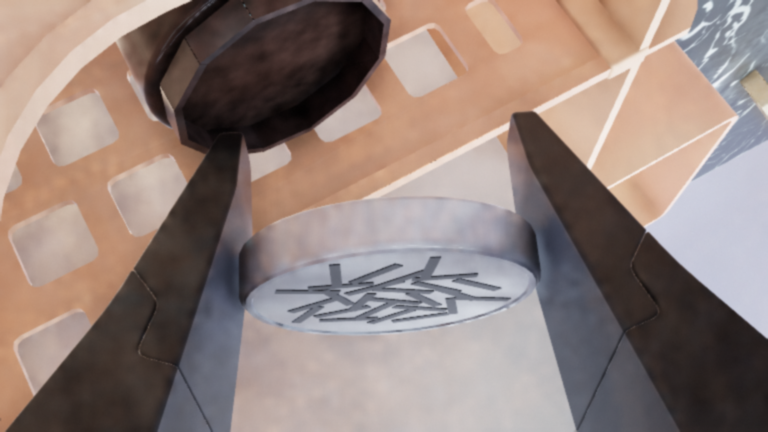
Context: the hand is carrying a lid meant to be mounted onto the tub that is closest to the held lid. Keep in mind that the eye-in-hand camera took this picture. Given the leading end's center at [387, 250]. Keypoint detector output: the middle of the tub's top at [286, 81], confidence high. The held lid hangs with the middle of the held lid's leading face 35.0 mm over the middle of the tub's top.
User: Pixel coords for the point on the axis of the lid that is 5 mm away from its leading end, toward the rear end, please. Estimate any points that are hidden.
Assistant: [389, 279]

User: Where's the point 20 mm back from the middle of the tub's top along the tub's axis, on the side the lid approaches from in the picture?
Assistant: [342, 171]

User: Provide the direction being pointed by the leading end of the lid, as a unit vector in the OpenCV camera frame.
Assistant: [-0.07, -0.93, 0.36]

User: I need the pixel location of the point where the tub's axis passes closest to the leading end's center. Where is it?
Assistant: [387, 244]

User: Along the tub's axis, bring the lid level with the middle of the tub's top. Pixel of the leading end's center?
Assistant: [287, 89]

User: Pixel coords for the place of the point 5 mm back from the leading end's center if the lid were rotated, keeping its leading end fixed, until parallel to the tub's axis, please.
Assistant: [402, 275]

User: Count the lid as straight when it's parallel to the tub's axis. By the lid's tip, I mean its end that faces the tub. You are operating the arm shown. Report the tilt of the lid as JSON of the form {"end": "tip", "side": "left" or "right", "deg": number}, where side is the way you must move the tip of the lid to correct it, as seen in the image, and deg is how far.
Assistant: {"end": "tip", "side": "left", "deg": 26}

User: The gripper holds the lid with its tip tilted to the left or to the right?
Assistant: The tip is tilted to the right.

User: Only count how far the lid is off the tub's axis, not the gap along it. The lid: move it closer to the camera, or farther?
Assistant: Closer

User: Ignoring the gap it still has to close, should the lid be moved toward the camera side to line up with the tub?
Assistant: Yes

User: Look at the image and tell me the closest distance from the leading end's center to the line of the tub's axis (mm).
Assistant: 2
